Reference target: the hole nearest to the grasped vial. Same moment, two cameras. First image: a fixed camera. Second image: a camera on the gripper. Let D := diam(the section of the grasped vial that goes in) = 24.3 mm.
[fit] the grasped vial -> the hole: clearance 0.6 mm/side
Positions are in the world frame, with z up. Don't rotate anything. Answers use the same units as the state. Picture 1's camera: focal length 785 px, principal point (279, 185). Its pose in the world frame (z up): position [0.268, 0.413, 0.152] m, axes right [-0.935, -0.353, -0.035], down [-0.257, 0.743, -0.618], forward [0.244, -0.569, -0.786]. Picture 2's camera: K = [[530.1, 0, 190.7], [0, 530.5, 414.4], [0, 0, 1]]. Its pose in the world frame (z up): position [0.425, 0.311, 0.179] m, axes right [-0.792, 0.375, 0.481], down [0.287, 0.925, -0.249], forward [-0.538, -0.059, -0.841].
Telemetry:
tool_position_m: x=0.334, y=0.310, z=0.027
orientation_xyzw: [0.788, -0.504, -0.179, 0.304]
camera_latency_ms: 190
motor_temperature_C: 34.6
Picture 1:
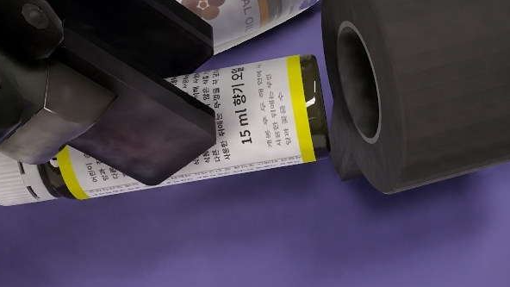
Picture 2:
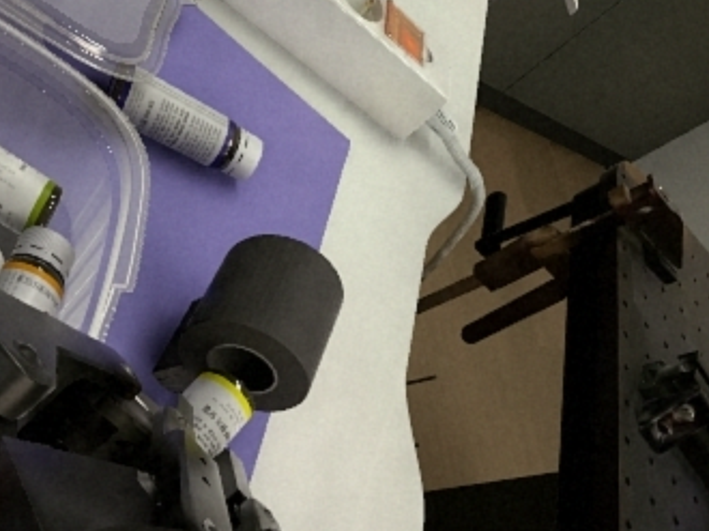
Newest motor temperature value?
34.6 C

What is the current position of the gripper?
x=0.334, y=0.310, z=0.027

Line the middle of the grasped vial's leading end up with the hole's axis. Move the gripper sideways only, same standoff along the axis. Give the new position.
x=0.334, y=0.309, z=0.031
